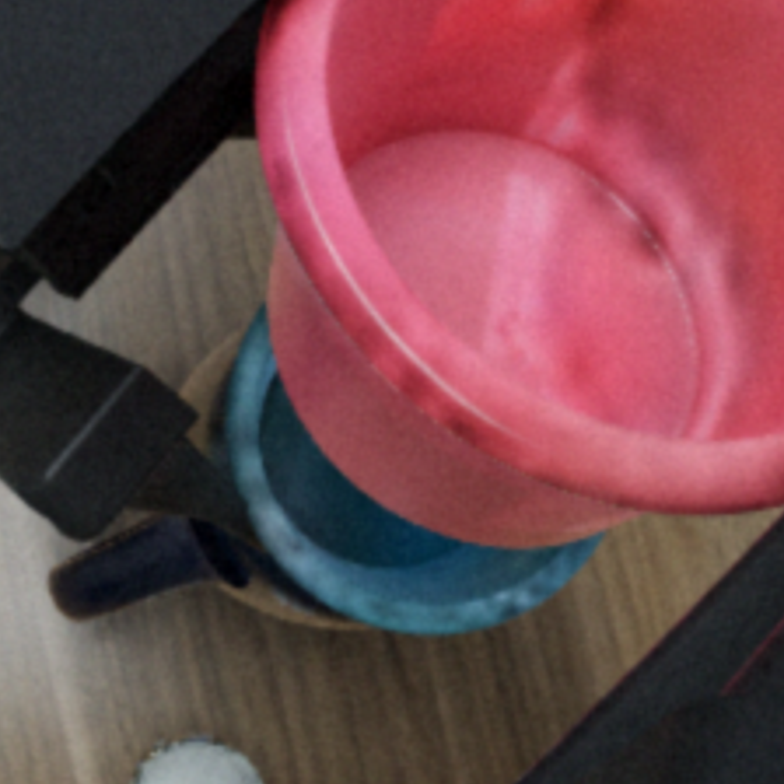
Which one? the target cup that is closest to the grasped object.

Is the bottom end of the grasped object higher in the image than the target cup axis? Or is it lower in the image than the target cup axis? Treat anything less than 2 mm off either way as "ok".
higher
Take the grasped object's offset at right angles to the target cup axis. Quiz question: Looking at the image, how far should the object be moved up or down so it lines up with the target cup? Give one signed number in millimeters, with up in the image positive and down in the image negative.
-5 mm
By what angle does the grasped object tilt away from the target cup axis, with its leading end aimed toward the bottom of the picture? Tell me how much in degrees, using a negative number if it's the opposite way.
17
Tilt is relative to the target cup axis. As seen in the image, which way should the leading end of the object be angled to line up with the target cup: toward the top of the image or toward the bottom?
top
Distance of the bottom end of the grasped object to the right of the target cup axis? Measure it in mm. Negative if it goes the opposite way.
-16
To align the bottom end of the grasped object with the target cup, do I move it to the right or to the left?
right
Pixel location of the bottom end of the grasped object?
(493, 328)
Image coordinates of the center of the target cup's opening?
(436, 425)
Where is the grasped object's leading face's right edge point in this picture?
(698, 343)
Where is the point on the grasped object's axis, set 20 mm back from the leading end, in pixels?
(554, 250)
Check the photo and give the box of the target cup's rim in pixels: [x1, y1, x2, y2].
[260, 248, 603, 605]
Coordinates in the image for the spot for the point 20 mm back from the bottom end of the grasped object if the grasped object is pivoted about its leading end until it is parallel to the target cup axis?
(548, 303)
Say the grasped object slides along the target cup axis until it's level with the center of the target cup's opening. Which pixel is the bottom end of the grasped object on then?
(350, 391)
